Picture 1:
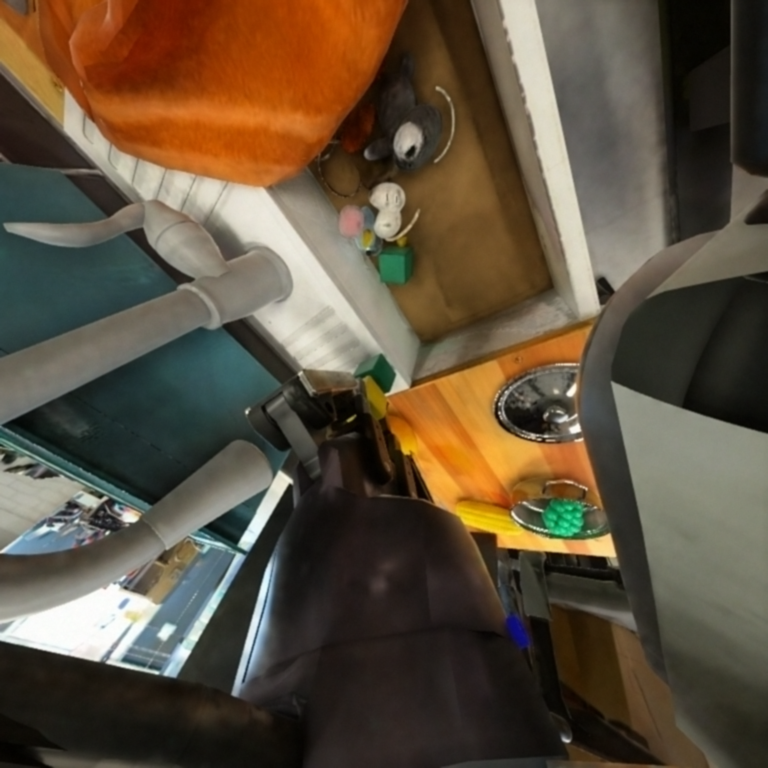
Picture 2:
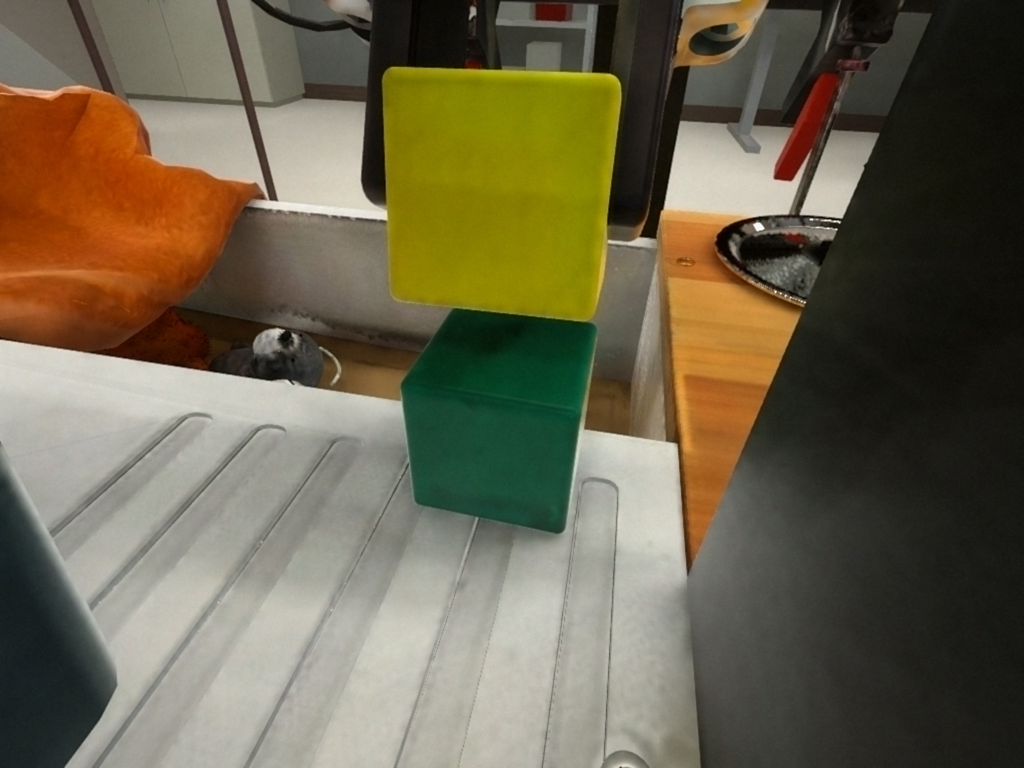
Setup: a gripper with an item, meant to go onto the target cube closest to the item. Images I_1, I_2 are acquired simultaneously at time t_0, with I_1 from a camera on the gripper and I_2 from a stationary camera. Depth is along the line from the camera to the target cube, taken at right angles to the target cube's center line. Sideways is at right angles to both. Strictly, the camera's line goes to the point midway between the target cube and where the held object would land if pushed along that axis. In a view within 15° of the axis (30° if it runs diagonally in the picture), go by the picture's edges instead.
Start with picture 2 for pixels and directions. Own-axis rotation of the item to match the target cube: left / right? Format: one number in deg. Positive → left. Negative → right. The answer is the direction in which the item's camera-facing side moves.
1.1

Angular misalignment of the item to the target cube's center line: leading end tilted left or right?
Left

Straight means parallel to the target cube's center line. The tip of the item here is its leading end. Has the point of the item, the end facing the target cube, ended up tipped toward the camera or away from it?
Toward the camera

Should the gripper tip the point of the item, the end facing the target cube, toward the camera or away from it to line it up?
Away from it
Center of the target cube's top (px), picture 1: (369, 386)
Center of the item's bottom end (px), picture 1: (365, 393)
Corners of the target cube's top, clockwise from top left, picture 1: (349, 379), (372, 369), (390, 393), (366, 400)
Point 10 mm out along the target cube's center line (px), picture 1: (366, 393)
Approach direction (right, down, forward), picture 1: [0.28, -0.63, 0.72]
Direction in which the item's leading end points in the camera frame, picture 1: [0.08, -0.52, 0.85]
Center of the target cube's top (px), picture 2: (508, 348)
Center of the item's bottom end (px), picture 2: (508, 292)
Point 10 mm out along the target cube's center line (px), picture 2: (509, 296)
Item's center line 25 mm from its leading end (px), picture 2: (518, 121)
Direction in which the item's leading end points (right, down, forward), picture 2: [-0.06, 0.93, 0.37]
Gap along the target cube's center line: 10.8 mm
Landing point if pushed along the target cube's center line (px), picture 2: (507, 348)
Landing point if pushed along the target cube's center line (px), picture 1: (369, 386)
